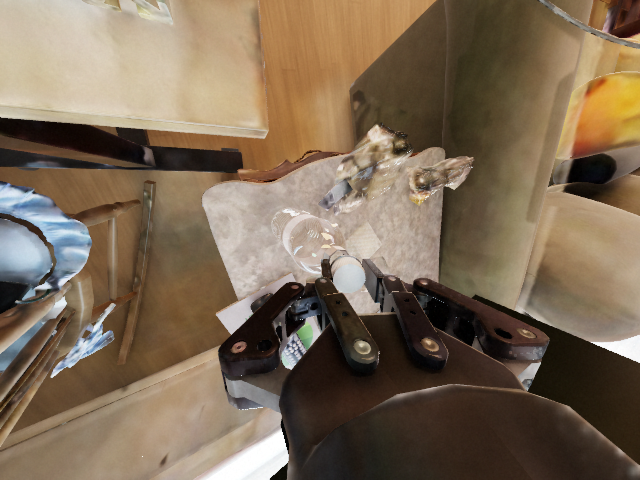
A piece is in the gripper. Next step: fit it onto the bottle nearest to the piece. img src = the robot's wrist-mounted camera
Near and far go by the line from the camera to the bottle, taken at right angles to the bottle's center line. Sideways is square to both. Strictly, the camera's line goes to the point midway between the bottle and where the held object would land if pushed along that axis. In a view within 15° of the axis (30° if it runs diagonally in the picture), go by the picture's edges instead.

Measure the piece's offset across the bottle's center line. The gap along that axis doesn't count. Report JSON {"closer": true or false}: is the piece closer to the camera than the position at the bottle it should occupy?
{"closer": false}

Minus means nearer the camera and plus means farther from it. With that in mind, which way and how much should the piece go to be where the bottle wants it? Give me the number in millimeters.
-6 mm

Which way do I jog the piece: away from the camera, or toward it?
toward

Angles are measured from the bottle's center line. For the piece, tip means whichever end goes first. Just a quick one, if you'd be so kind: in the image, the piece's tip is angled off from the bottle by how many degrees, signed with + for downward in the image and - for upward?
-15°

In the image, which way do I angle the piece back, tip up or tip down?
Tip down

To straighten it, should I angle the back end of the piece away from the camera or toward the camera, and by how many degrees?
Away from the camera, 15 degrees

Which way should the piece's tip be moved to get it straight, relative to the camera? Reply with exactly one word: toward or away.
toward

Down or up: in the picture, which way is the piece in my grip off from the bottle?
down
